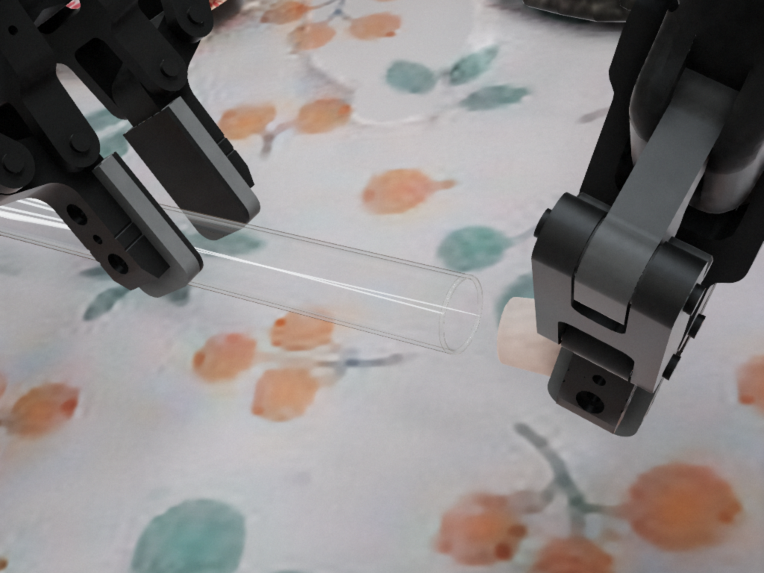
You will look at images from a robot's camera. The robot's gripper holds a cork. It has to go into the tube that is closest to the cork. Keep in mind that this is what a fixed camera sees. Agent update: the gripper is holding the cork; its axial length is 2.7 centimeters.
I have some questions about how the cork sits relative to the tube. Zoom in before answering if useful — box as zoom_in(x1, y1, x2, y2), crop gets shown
zoom_in(420, 240, 580, 400)
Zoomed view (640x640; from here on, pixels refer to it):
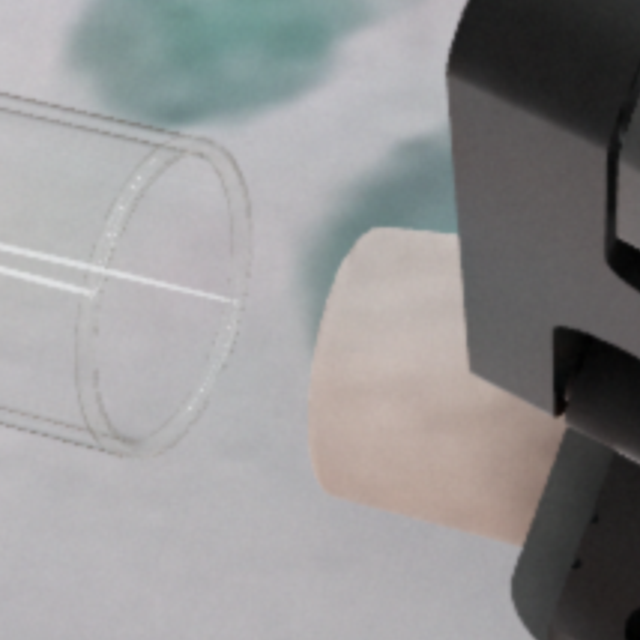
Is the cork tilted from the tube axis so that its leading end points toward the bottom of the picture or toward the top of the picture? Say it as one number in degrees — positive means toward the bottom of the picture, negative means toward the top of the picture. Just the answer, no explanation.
3
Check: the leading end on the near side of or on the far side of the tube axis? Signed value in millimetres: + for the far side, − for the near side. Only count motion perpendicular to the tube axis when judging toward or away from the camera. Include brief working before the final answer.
Leading end at (350, 360), tube at (174, 300)
Gap along the axis ≈ 11.7 mm
Pushed straight in, it lands at (175, 317)
Its miss has a component of 5.7 px to the far side
Scale that way ≈ 7.61 px/mm
Offset = 5.7 / 7.61 = 0.7 mm
So: 0.7
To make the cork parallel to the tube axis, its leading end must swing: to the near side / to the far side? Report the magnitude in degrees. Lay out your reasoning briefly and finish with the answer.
Leading end at (350, 360)
10 mm back along its center line: (515, 391)
If it were straight, that would be at (505, 399)
The difference has a component of 9.8 px to the far side
At about 6.92 px/mm, that's 9.8 / 6.92 = 1.4 mm
Its back end leans asin(1.4 / 10) = 8° that way, so its leading end points to the near side
So: Far side, 8°
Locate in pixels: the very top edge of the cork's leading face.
(375, 224)
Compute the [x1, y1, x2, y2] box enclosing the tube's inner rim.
[99, 157, 245, 441]
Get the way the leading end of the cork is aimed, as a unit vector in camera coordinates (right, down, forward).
[-0.91, -0.16, 0.38]
